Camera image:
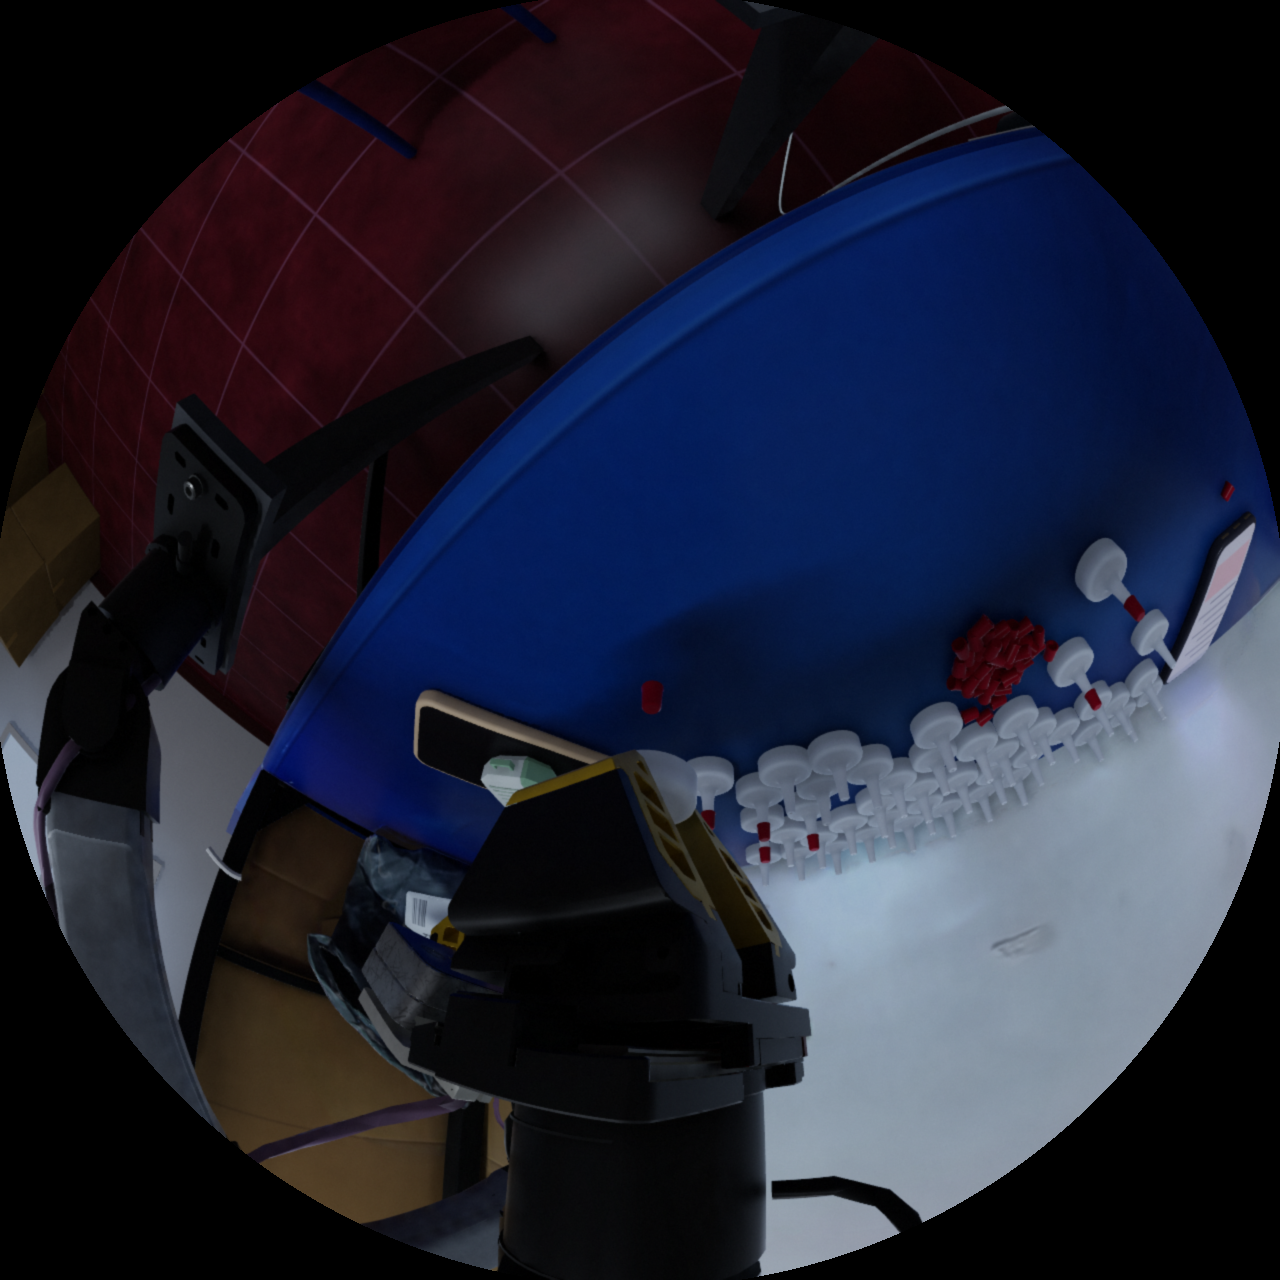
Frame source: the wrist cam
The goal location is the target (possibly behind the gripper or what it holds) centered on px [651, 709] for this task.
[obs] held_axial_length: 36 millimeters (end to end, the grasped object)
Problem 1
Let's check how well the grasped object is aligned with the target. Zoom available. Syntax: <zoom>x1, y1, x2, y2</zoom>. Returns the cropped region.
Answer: <zoom>580, 690, 730, 840</zoom>
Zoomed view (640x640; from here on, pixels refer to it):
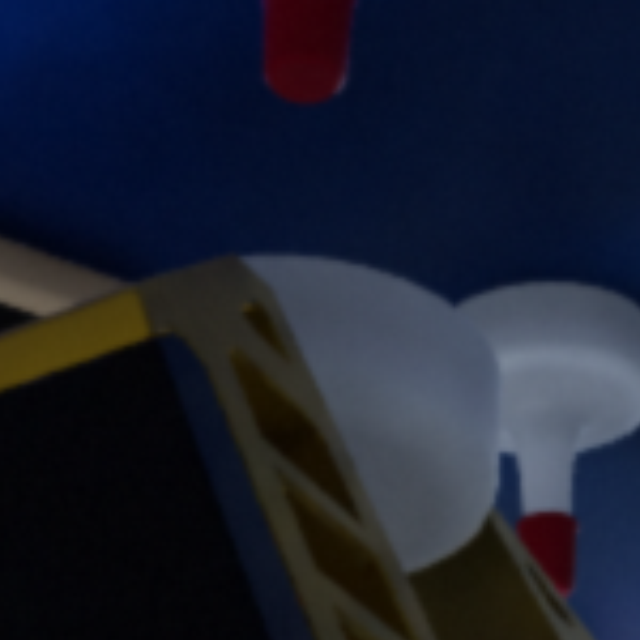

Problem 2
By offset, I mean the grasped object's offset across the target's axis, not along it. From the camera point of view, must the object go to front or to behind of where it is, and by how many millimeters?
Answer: To front, 6 mm

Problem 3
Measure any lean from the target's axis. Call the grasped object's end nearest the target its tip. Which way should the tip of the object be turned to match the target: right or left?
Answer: Left

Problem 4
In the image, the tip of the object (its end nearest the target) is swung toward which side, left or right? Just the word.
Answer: right

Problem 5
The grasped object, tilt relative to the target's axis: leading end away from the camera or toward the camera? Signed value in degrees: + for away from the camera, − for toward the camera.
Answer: 5

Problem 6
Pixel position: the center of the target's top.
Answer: (304, 83)

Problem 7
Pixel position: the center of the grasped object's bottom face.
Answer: (300, 376)

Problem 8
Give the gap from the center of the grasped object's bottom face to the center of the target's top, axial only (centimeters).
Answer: 2.5 cm

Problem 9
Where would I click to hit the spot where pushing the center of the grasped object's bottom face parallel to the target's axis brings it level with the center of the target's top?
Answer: (314, 126)

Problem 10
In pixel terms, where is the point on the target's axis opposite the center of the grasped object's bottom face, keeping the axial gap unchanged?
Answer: (288, 337)
